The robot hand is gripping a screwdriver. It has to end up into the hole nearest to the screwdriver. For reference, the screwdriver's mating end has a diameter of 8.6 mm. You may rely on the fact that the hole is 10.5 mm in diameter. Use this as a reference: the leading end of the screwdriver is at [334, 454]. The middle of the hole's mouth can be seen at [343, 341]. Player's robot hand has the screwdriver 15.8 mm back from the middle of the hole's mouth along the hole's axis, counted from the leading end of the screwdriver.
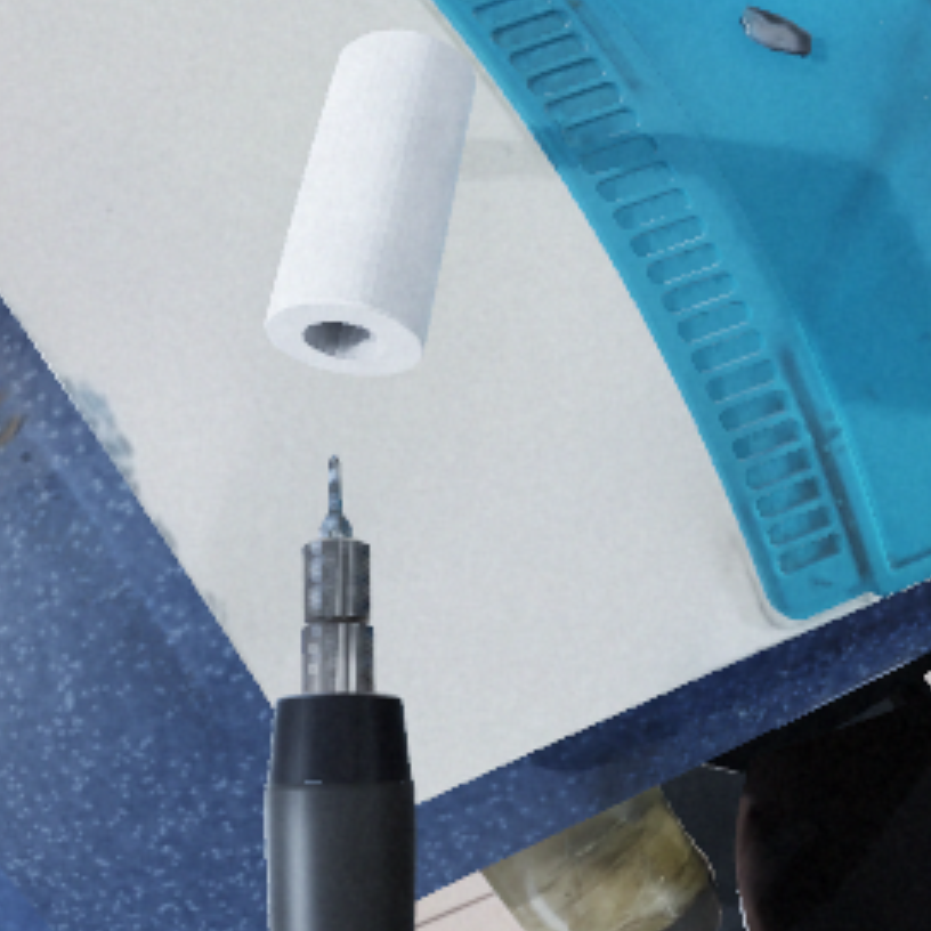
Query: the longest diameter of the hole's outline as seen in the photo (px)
85 px

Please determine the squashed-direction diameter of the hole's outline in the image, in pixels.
36 px

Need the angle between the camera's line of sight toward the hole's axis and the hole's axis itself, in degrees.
63°

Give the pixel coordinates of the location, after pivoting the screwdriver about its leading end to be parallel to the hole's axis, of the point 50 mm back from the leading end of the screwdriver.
[258, 856]

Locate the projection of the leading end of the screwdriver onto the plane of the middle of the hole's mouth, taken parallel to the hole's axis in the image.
[357, 344]

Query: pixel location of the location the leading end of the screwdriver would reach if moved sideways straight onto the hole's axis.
[320, 451]

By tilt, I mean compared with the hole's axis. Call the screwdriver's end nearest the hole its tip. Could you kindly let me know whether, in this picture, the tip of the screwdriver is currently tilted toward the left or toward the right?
The tip is tilted toward the left.

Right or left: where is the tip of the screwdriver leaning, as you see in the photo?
left
